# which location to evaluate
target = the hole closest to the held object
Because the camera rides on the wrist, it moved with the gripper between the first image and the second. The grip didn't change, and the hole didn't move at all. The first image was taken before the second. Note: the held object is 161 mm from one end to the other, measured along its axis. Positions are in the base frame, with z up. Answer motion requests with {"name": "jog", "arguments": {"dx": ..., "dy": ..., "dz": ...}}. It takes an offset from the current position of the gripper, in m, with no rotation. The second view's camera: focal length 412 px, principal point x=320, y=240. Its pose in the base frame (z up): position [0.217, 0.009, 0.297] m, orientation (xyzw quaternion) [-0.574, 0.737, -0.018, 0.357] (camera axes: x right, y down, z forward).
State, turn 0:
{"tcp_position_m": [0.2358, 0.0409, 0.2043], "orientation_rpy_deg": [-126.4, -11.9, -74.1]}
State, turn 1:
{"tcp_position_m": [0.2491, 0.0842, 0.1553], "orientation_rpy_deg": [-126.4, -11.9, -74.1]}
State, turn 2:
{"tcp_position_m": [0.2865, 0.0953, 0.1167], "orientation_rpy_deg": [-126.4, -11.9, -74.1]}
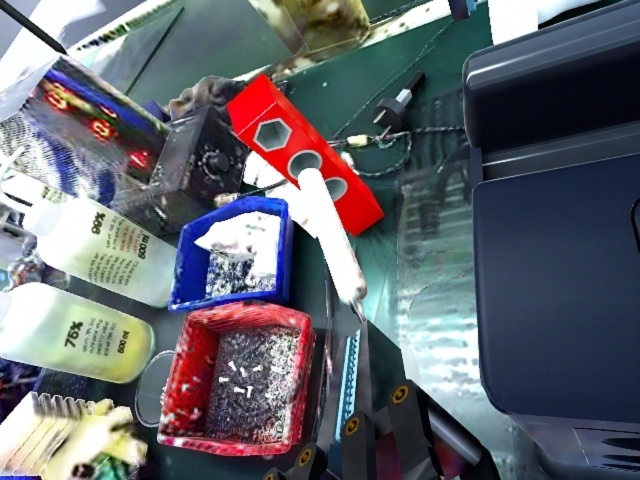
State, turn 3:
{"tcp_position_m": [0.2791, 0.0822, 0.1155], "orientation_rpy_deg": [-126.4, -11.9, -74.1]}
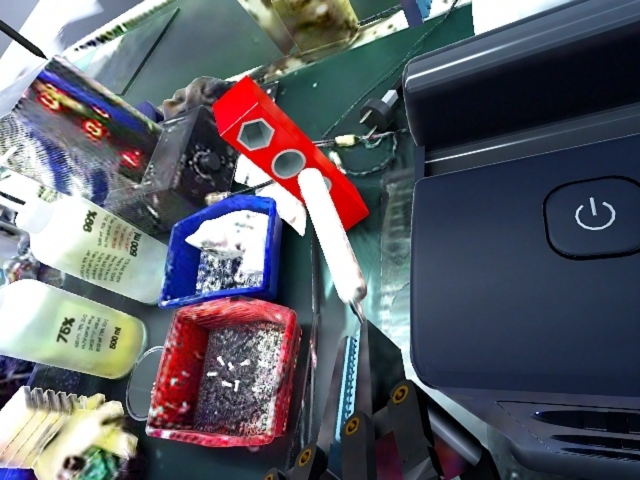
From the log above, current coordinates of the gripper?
[0.2791, 0.0822, 0.1155]
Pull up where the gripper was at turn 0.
[0.2358, 0.0409, 0.2043]
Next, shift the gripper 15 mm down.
{"name": "jog", "arguments": {"dx": 0.0000, "dy": 0.0000, "dz": -0.0150}}
